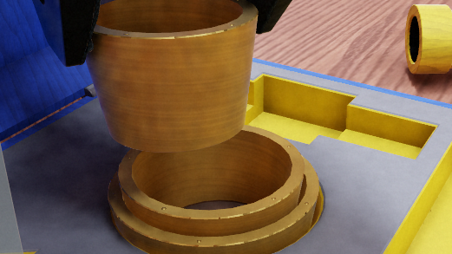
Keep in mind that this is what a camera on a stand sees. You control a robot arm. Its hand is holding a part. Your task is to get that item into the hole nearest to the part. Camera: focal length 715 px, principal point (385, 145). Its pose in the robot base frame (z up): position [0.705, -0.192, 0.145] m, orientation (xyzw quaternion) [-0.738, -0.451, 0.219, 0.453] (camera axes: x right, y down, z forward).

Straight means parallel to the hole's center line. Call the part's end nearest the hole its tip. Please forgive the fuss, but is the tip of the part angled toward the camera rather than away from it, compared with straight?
Yes
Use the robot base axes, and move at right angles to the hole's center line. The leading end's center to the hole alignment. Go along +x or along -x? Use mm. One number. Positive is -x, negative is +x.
1.2
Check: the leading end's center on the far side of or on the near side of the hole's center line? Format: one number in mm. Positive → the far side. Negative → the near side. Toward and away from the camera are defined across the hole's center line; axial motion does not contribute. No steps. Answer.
-3.7
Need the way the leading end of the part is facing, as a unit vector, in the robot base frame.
[0.09, 0.01, -1.00]
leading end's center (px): (178, 124)
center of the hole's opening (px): (213, 165)
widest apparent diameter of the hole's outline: 159 px
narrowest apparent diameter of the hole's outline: 81 px
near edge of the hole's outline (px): (217, 209)
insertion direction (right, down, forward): [-0.08, 0.87, 0.49]
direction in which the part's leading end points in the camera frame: [-0.04, 0.90, 0.43]
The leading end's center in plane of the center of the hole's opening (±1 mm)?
no
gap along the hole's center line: 15.1 mm
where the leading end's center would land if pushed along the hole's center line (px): (181, 173)
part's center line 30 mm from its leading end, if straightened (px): (171, 15)
